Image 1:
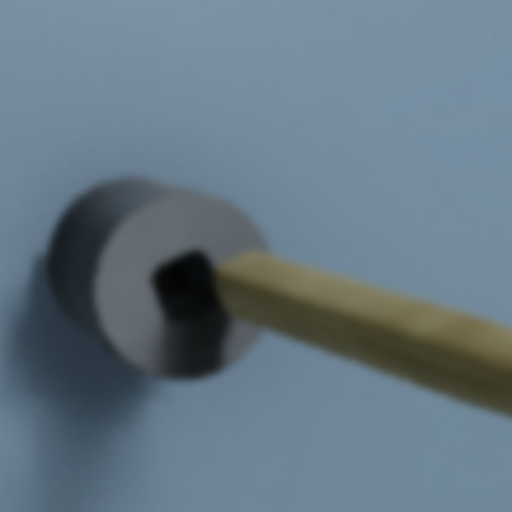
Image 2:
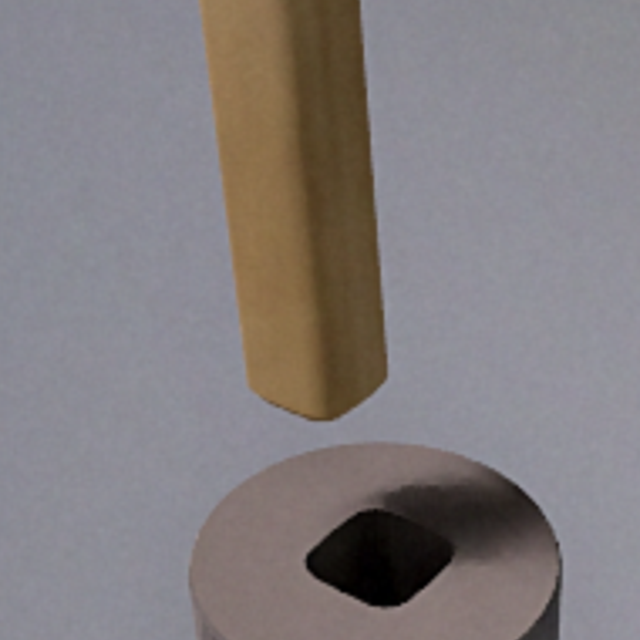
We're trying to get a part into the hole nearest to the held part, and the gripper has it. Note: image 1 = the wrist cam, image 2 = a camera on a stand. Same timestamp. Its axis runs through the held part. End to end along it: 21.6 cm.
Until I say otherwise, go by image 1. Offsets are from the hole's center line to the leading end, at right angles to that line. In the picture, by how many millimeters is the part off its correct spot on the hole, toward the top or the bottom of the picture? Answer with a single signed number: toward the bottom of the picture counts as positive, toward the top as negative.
-1.6 mm

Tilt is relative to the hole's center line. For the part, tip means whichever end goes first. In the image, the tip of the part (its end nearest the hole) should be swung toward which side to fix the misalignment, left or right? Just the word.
right

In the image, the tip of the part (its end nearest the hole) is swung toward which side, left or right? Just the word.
left

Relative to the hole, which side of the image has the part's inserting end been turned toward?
Left

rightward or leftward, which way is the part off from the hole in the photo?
rightward
